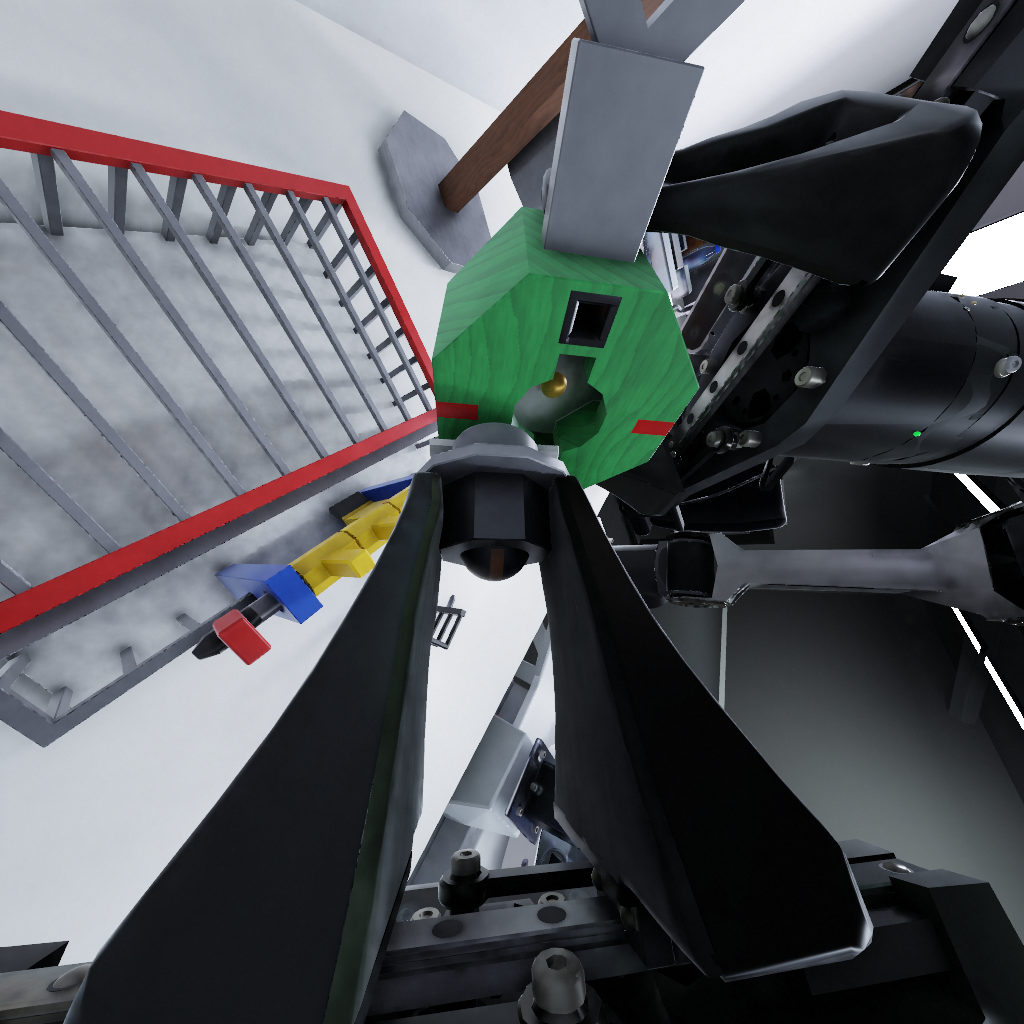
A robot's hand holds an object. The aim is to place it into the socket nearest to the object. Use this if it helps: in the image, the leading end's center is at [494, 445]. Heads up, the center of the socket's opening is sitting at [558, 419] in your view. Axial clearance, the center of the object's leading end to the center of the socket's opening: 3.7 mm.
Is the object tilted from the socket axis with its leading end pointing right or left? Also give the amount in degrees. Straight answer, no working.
right, 1°

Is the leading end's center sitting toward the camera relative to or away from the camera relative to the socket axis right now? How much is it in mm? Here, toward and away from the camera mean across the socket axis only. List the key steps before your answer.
Leading end at [494, 445], socket at [558, 419]
Gap along the axis ≈ 3.7 mm
Pushed straight in, it lands at [494, 436]
Its miss has a component of 12.4 px away from the camera
Scale that way ≈ 2.71 px/mm
Offset = 12.4 / 2.71 = 4.6 mm
So: away, 4.6 mm

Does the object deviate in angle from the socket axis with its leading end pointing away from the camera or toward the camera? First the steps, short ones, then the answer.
If it were straight, the object would be seen about 45° from end-on
It's seen about 56° from end-on
Its tail end leans 56 - 45 = 11° away from the camera, so its leading end points toward the camera
So: toward

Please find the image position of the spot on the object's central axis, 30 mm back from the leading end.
[494, 548]

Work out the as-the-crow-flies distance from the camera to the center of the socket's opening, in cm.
9.3 cm

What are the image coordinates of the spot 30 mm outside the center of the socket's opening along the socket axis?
[571, 510]

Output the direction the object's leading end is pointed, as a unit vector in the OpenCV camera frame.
[-0.02, -0.92, 0.39]

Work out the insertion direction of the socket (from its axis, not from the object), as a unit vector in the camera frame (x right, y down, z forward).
[-0.02, -0.84, 0.55]
